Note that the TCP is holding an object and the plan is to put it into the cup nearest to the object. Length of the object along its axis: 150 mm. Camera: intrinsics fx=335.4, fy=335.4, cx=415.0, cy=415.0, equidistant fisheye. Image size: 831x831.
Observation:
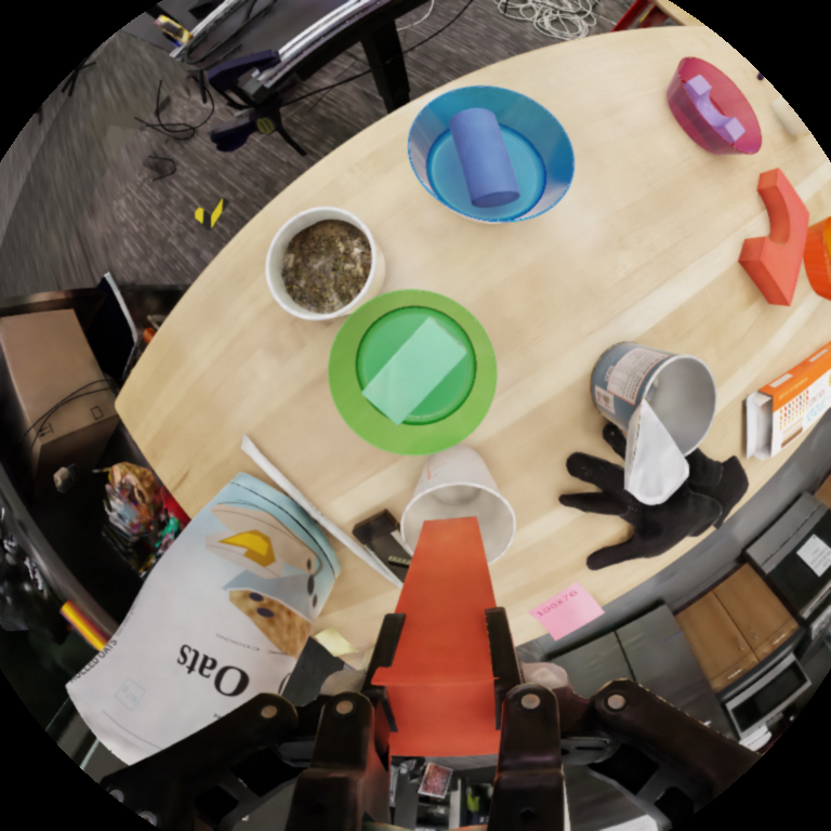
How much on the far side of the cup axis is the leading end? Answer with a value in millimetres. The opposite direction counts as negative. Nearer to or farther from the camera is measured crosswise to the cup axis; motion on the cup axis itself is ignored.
5.2

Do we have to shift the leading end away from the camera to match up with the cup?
No

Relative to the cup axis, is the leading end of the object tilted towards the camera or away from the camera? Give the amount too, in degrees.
Away, 18.0°

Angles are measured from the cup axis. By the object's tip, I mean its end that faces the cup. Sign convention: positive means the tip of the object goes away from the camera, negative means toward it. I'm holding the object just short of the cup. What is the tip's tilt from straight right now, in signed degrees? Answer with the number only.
18.0

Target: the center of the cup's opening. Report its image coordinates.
(458, 532)

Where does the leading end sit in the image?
(452, 543)

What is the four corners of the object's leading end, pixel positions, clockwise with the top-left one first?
(423, 520), (476, 515), (480, 565), (428, 569)

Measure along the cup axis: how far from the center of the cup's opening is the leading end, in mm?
5.8 mm

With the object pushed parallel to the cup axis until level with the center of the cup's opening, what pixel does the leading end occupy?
(452, 538)

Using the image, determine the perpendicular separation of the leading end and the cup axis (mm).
6.7 mm
